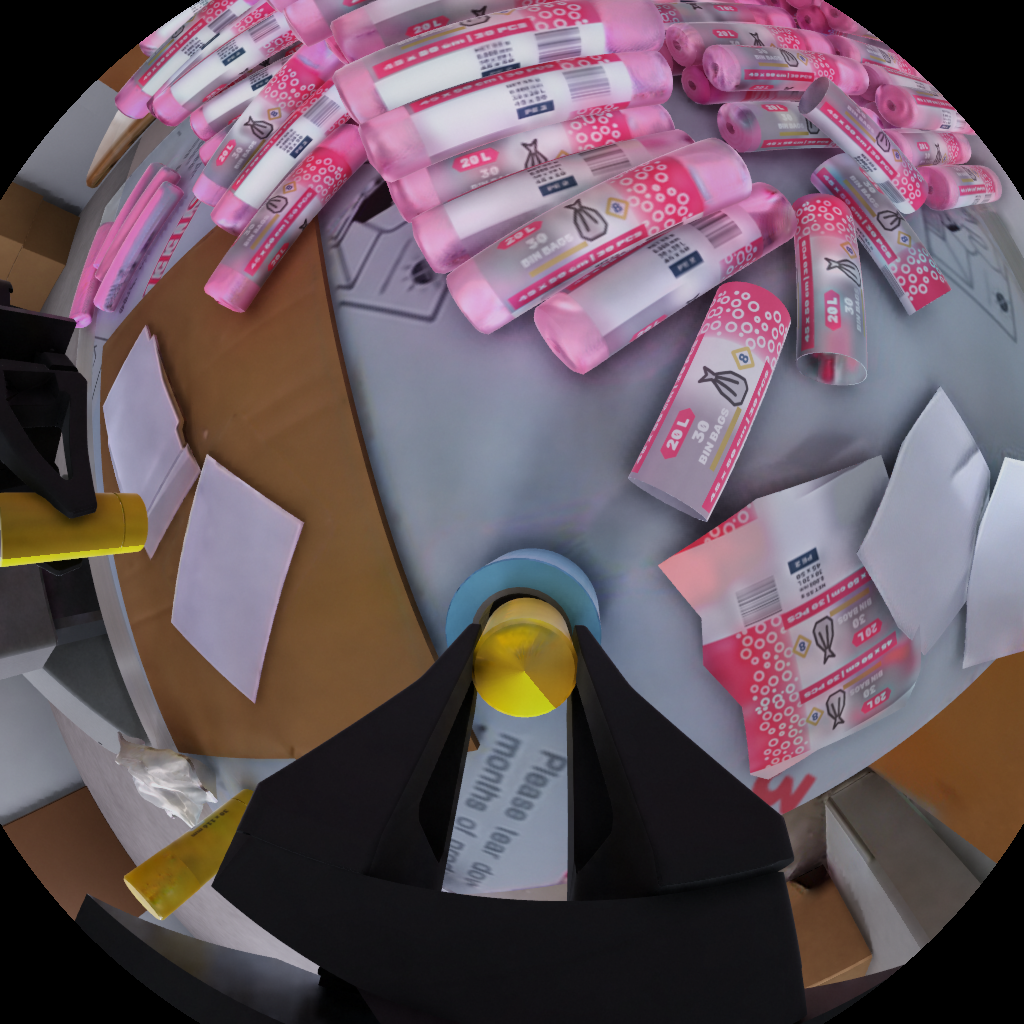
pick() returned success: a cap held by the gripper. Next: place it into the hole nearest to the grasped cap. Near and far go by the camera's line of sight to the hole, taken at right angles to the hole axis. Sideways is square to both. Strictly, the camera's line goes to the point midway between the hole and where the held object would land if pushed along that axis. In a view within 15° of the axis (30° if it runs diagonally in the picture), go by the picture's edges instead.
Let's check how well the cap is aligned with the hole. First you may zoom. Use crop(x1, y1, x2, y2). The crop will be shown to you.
crop(440, 520, 630, 710)
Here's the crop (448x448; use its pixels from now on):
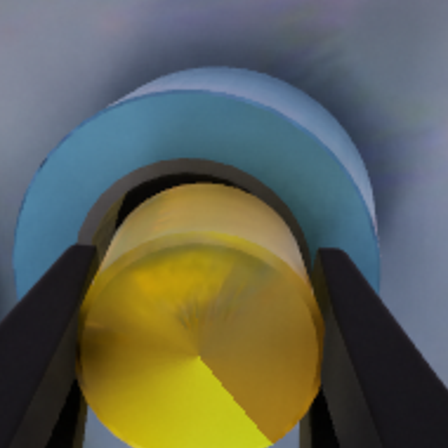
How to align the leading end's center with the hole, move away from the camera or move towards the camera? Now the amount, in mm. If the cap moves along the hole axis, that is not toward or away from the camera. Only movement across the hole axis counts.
1 mm away
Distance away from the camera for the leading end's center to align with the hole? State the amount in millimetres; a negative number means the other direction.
1
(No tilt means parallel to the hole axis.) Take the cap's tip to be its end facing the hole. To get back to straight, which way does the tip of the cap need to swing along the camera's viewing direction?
Toward the camera
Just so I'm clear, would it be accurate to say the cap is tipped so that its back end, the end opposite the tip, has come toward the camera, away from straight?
Yes
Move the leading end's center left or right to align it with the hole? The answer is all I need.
left
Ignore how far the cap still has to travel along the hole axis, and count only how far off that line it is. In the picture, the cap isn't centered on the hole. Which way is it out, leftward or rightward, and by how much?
Rightward, 2 mm
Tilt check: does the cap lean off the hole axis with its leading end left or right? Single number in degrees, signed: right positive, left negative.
-5
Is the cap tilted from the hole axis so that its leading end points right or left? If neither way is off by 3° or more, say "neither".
left
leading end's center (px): (203, 280)
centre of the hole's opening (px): (190, 275)
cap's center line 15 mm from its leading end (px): (201, 315)
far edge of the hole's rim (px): (148, 361)
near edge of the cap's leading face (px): (245, 191)
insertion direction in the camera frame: [0.18, -0.01, 0.98]
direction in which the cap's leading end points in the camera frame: [0.05, 0.04, 1.00]
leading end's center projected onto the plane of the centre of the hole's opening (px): (206, 275)
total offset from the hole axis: 2 mm
